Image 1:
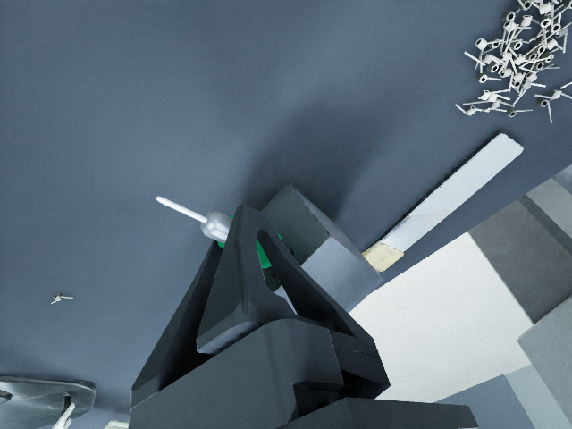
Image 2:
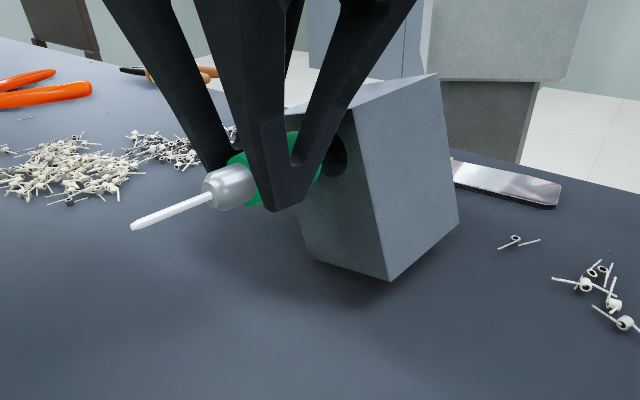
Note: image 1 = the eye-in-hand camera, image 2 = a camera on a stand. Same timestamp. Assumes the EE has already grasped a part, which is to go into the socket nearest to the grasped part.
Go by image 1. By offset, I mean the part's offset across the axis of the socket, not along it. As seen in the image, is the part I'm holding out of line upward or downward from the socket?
upward

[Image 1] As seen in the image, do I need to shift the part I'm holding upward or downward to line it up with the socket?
downward

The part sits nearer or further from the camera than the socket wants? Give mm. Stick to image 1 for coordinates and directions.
Nearer, 2.1 mm.

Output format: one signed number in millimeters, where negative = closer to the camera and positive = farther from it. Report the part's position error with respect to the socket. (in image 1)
-2.1

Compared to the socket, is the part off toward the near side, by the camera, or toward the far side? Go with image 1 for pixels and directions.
Toward the near side, 2.1 mm.

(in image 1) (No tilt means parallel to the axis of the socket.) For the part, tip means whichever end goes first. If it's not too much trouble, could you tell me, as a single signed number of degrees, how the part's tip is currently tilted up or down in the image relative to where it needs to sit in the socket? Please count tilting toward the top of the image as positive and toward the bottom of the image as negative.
+7°

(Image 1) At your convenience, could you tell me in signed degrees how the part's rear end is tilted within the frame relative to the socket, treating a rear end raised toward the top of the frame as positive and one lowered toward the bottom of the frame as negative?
-7°
